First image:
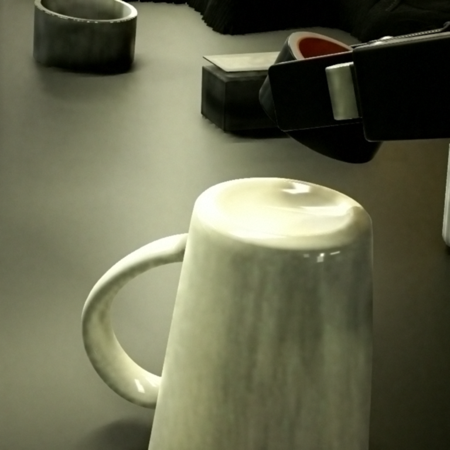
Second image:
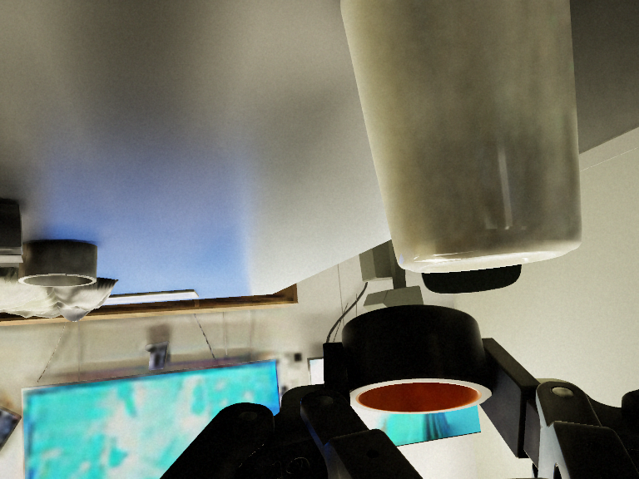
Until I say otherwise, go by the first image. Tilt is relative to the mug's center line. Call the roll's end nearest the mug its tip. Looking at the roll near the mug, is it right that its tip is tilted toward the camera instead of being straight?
No
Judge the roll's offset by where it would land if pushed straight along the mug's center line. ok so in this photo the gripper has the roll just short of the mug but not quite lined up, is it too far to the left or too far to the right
too far to the right
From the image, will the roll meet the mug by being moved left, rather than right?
Yes
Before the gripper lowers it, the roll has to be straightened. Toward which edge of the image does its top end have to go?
Left
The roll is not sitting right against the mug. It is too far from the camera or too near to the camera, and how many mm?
Too far from the camera, by 27 mm.
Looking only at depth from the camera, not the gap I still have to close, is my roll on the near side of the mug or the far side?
It's on the far side.
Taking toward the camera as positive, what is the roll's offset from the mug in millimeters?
-27 mm
